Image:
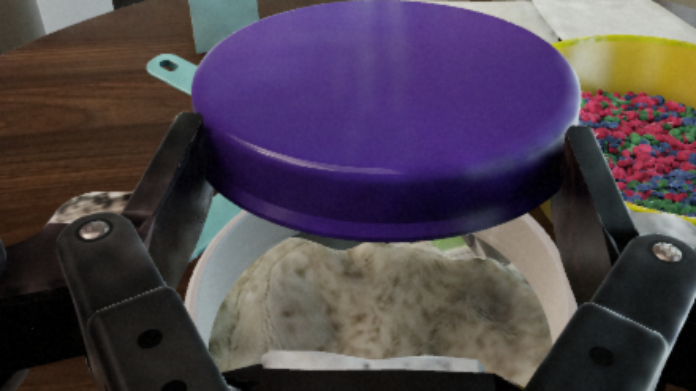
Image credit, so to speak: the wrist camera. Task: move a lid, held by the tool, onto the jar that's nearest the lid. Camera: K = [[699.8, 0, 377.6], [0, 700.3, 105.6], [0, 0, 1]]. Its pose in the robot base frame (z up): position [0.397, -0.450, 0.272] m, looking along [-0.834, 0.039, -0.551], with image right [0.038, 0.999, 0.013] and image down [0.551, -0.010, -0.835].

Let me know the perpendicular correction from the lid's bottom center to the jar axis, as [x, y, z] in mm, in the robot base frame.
[31.6, -1.7, 0.0]
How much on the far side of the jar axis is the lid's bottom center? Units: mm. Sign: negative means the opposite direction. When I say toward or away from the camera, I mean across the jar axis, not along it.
32
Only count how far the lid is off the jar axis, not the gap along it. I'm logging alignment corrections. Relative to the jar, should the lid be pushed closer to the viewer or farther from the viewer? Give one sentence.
It should be pushed closer to the viewer.
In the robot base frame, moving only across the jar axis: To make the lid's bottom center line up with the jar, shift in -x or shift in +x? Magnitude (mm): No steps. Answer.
32 mm +x
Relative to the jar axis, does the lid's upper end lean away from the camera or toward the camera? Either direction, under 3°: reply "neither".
Away
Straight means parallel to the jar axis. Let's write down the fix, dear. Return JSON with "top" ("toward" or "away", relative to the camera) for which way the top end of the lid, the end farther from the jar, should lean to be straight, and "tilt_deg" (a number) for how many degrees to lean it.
{"top": "toward", "tilt_deg": 4}
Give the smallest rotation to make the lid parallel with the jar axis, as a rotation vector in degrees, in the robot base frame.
[0, 4, 0]
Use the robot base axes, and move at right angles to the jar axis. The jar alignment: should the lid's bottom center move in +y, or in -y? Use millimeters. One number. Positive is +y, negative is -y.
-2
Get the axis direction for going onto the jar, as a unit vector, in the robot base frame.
[0.00, 0.00, -1.00]
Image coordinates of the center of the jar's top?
[382, 278]
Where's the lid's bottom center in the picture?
[385, 118]
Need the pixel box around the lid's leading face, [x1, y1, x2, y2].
[190, 40, 581, 243]
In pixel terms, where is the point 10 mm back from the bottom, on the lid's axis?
[385, 82]
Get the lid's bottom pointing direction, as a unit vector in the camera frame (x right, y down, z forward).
[-0.01, 0.87, 0.49]
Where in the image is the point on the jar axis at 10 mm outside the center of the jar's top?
[382, 246]
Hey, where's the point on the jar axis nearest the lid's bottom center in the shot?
[383, 203]
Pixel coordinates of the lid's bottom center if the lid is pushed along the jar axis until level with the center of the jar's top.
[383, 188]
